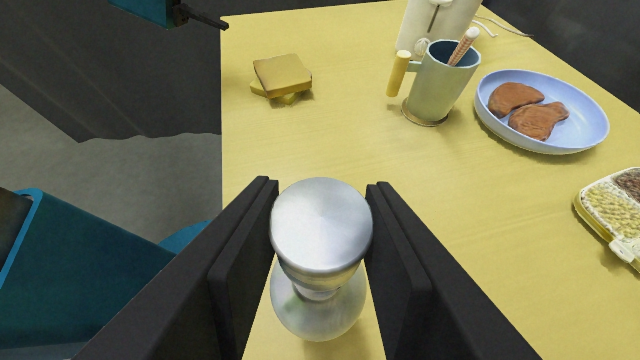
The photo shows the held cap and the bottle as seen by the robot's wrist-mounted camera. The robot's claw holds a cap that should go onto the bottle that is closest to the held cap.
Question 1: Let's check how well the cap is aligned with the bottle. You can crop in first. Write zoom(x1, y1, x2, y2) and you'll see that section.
zoom(250, 190, 400, 340)
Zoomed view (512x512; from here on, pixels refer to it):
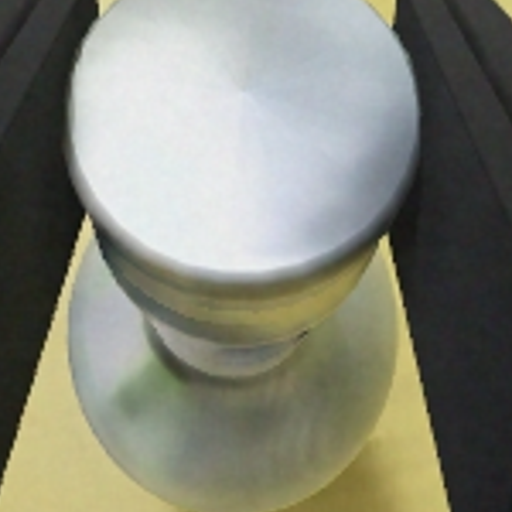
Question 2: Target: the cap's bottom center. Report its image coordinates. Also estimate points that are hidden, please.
[237, 193]
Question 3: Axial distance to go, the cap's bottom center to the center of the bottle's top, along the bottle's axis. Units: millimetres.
Can't tell exactly from nearly end-on: about 22 to 33 mm. A look from the side would help.
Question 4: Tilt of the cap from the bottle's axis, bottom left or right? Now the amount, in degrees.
1 degree left
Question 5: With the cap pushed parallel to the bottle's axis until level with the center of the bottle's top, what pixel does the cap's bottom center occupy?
[236, 249]
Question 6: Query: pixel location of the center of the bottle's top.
[233, 248]
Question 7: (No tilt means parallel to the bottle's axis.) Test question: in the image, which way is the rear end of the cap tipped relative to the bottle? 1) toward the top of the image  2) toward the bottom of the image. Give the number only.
1
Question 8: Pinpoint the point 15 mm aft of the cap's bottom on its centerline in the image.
[241, 130]
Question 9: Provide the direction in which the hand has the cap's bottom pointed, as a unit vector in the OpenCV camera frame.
[-0.02, 0.60, 0.80]
